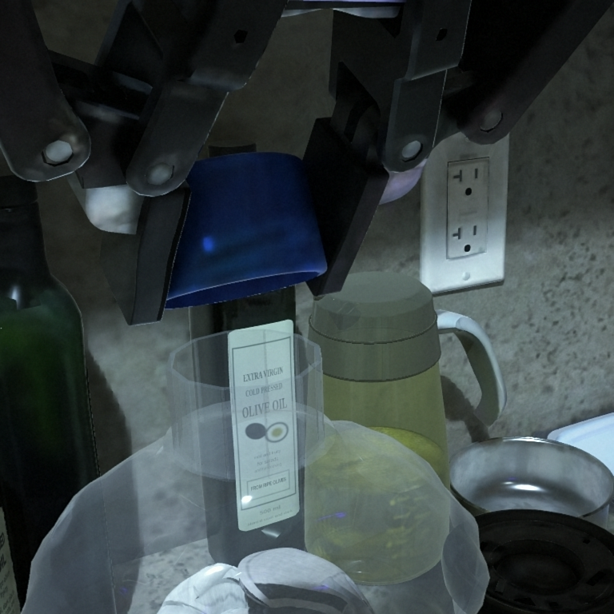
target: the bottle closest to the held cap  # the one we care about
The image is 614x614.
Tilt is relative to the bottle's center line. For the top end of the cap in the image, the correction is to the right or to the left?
right
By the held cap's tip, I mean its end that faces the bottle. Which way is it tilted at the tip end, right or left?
right
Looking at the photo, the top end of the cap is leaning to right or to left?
left
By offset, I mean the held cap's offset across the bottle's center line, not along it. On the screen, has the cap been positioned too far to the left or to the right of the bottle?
It has been positioned too far to the left.
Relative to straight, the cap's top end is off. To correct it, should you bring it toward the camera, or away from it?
toward
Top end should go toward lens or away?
toward
